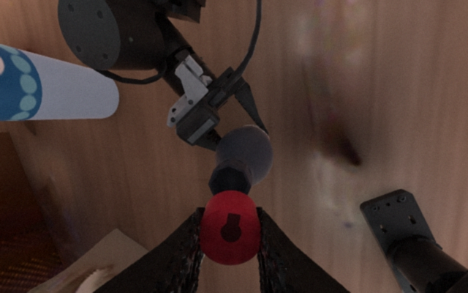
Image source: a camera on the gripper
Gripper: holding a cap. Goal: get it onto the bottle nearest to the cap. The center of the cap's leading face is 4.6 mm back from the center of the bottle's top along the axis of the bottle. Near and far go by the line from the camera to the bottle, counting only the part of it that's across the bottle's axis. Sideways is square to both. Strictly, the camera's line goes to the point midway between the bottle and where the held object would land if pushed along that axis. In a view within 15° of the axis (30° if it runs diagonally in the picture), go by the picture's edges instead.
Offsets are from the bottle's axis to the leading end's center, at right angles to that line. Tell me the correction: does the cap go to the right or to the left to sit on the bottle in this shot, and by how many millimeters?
To the left, 7.8 millimeters
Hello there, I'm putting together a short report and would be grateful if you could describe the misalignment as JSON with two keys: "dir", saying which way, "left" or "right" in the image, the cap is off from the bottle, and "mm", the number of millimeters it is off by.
{"dir": "right", "mm": 7.8}
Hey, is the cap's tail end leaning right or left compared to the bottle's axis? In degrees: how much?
right, 9 deg
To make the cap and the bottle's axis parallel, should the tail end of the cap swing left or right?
left
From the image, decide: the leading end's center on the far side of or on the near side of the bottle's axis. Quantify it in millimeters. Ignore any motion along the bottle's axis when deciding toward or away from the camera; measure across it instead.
far side, 14.6 mm
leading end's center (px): (231, 215)
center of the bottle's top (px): (229, 185)
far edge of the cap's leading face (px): (222, 237)
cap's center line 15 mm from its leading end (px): (230, 232)
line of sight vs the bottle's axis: 25 deg
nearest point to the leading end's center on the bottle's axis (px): (227, 188)
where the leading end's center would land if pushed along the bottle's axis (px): (232, 210)
